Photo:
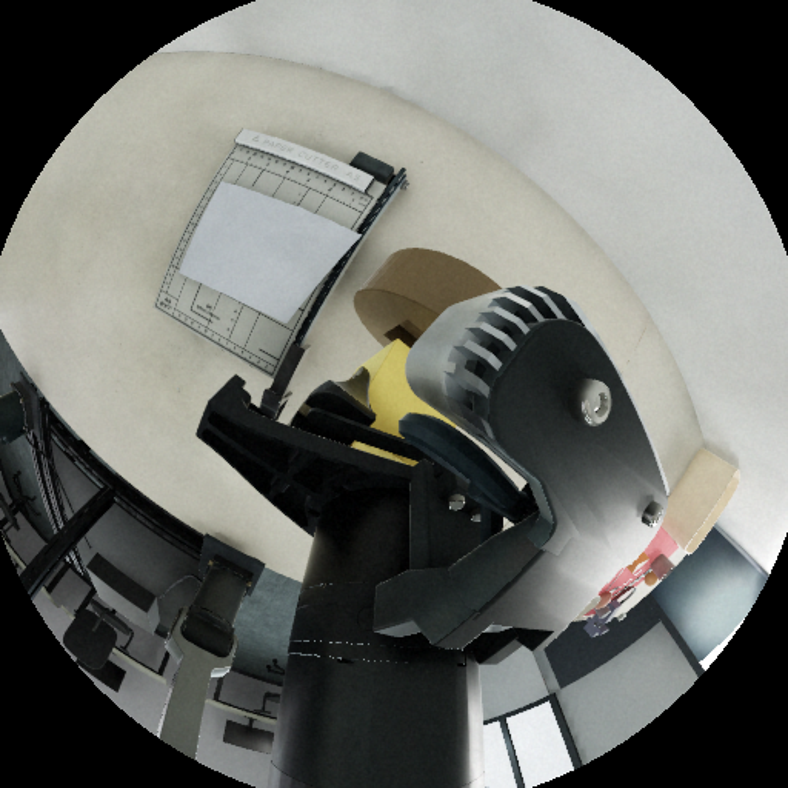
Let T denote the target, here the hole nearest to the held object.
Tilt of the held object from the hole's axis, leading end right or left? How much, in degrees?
8 deg left

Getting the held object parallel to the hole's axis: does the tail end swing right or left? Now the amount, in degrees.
8 deg left

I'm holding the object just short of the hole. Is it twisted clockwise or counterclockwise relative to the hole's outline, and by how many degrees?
Clockwise, 3 degrees.

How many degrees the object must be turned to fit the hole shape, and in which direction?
3° counterclockwise

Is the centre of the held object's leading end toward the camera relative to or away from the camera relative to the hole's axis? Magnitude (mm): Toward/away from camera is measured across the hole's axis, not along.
Unclear from this view: somewhere between 6.0 mm toward and 9.0 mm away. I'd look again from closer, or from another side.

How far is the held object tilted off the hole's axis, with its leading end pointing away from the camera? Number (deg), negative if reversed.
+20

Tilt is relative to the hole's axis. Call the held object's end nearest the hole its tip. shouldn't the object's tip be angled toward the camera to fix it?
yes
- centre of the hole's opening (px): (426, 355)
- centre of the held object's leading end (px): (408, 381)
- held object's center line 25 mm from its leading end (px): (394, 410)
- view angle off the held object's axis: 59 deg
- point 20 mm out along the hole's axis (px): (410, 377)
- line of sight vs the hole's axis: 72 deg
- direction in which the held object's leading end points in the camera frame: [0.41, -0.79, 0.46]
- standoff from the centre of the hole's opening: 22.6 mm
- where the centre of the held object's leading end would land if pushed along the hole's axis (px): (426, 355)
